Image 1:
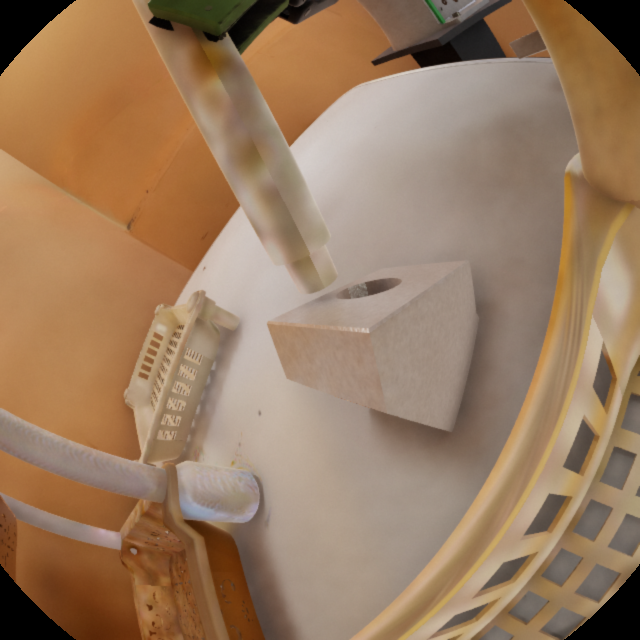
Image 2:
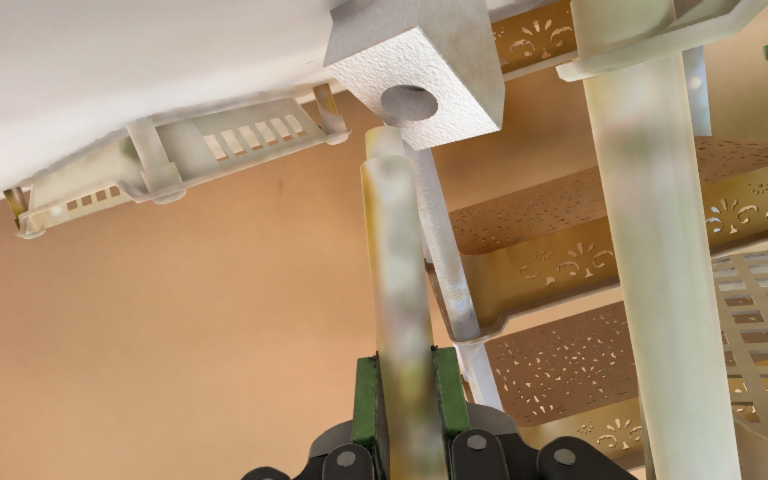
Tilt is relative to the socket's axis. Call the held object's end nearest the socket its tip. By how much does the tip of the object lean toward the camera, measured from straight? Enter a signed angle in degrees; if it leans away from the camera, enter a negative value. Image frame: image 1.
-16°
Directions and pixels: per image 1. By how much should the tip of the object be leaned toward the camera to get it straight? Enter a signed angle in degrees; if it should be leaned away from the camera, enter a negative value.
16°
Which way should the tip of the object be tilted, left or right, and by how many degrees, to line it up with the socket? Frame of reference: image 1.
Left, 8 degrees
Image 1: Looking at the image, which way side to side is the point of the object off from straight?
Right
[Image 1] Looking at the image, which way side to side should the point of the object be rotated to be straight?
Left
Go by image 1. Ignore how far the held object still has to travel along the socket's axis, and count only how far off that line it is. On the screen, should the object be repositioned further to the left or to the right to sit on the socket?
It should be repositioned further to the right.
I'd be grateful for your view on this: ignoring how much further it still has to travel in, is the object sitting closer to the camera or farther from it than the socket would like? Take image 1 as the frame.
farther
